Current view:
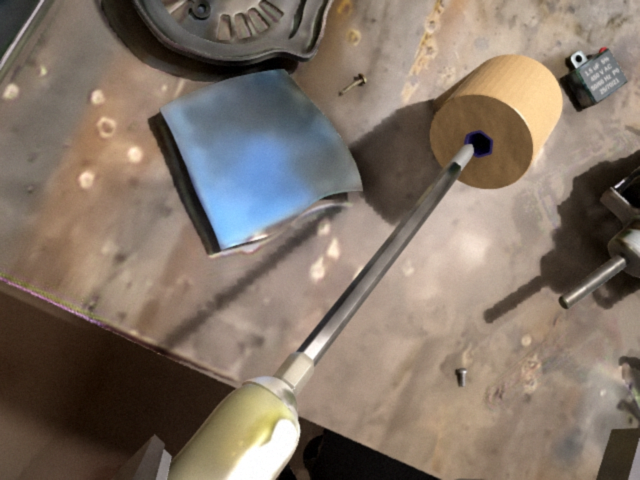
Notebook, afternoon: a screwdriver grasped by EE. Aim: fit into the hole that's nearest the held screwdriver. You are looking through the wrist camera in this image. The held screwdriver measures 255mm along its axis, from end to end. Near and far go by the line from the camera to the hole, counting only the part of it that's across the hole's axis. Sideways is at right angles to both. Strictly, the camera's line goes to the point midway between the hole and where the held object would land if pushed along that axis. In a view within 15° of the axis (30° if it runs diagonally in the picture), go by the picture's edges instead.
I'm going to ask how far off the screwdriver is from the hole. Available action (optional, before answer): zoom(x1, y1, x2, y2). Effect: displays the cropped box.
zoom(420, 100, 520, 200)
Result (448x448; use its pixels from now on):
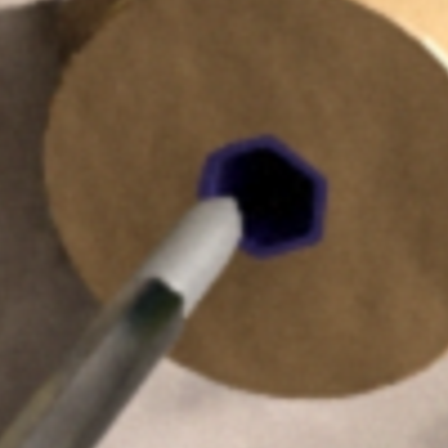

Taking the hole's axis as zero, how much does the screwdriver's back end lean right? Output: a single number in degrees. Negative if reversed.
0

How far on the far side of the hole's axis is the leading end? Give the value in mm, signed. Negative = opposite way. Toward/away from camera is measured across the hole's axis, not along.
-2.6

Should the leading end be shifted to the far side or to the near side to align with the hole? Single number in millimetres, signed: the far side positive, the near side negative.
2.6

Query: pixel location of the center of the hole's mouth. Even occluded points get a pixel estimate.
(263, 198)

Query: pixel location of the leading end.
(230, 203)

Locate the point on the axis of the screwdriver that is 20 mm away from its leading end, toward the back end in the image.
(152, 304)

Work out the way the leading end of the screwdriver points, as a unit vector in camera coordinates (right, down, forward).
[0.54, -0.58, 0.61]

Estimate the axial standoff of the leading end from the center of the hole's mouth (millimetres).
7.5

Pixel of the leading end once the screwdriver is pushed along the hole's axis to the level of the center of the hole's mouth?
(259, 167)

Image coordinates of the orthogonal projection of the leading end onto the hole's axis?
(235, 234)

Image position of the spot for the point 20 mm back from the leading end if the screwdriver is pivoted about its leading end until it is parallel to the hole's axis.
(150, 305)
